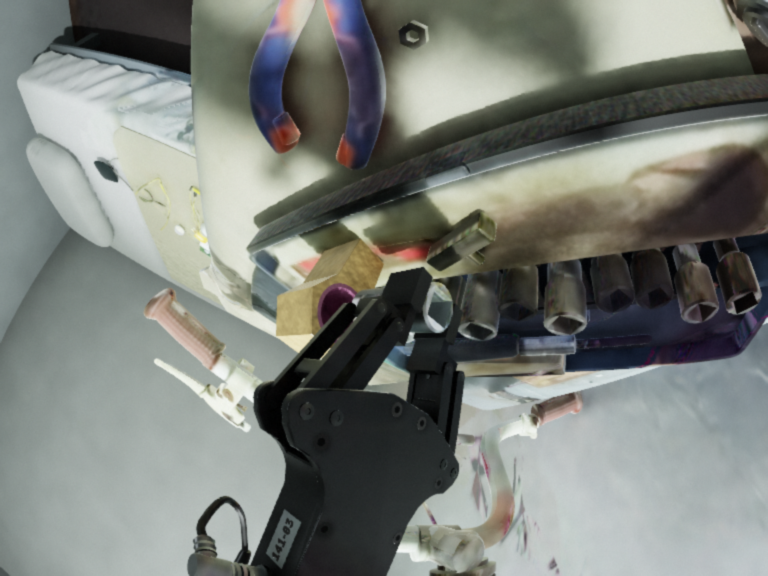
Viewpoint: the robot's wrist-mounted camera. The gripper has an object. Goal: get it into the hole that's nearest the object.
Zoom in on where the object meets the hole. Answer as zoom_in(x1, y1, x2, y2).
zoom_in(240, 190, 460, 410)
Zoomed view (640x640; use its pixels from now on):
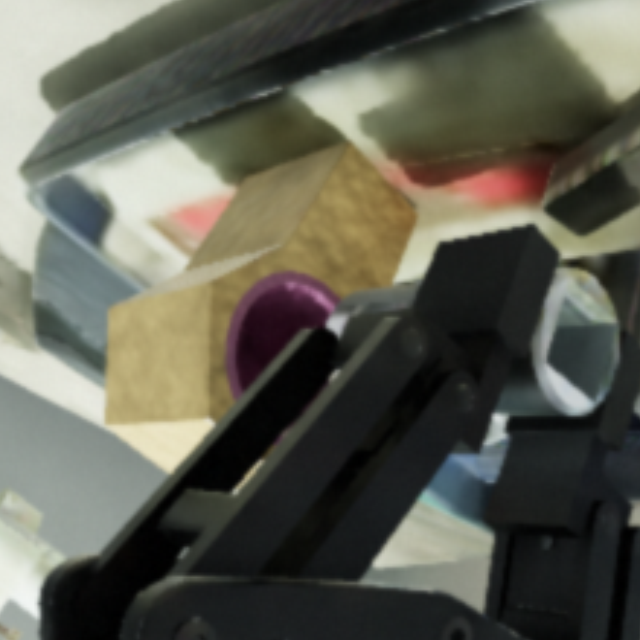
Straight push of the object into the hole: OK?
No. Tilt the object's rear end 4.0 degrees up in the image and 3.6 degrees away from the camera, pivoting on its leading end. Shift the object 9 mm towards the camera. Then guide it straight in.
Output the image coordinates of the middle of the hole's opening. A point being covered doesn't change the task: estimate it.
(298, 361)
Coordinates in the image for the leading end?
(366, 350)
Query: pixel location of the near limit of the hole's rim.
(236, 369)
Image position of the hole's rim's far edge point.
(354, 353)
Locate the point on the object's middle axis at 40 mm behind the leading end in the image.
(553, 343)
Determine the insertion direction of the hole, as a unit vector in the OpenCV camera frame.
[-0.74, 0.14, 0.66]
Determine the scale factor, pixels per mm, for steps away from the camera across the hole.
4.4
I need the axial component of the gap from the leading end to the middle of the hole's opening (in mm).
7 mm
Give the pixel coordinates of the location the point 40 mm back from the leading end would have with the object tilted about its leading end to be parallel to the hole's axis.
(561, 322)
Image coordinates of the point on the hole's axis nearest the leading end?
(327, 357)
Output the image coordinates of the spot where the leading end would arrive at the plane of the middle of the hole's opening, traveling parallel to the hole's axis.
(337, 354)
